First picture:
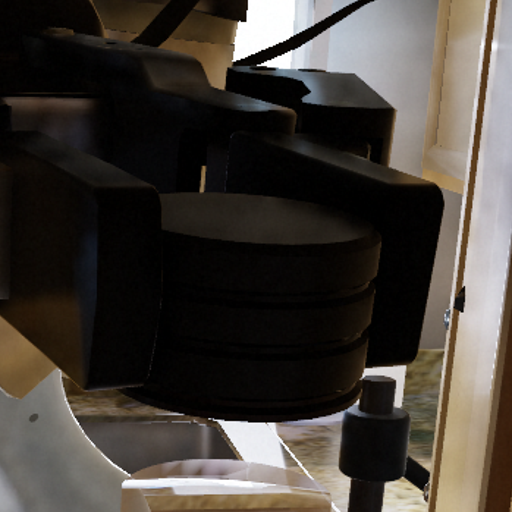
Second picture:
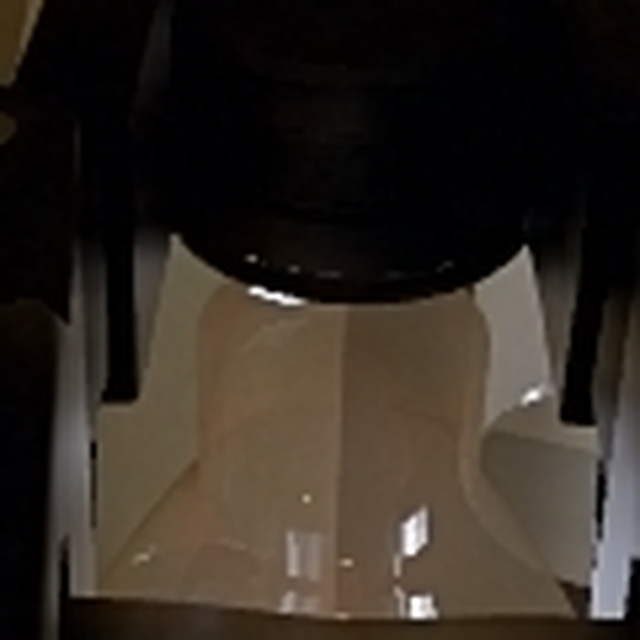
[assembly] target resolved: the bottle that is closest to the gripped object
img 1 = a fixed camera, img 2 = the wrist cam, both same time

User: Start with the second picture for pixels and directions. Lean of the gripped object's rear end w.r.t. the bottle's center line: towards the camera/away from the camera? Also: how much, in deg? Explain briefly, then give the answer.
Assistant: If it were straight, the gripped object would be seen about 55° from end-on
It's seen about 59° from end-on
Its rear end leans 59 - 55 = 4° away from the camera, so its lower end points towards the camera
So: away, 4°
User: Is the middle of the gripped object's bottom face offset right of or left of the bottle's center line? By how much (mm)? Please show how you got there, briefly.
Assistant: Lower end at x=350, y=200, bottle at x=343, y=333
Gap along the axis ≈ 13.8 mm
Pushed straight on, it lands at x=345, y=334
Its miss has a component of 2.0 px right
Scale that way ≈ 11.77 px/mm
Offset = 2.0 / 11.77 = 0.2 mm
So: right, 0.2 mm
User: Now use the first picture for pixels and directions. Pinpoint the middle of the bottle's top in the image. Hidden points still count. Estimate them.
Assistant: x=226, y=492
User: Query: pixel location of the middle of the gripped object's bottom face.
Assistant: x=231, y=379
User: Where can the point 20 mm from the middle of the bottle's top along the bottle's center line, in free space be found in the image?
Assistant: x=236, y=326
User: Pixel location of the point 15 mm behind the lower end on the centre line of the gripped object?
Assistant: x=243, y=251
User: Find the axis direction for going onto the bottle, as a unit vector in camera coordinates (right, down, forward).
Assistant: [-0.04, 0.94, 0.33]
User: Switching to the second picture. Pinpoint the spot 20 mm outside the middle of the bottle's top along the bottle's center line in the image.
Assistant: x=350, y=135
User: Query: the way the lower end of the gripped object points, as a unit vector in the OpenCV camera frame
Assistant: [-0.03, 0.88, 0.47]
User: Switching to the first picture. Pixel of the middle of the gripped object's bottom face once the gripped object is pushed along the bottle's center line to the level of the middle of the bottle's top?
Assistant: x=225, y=492
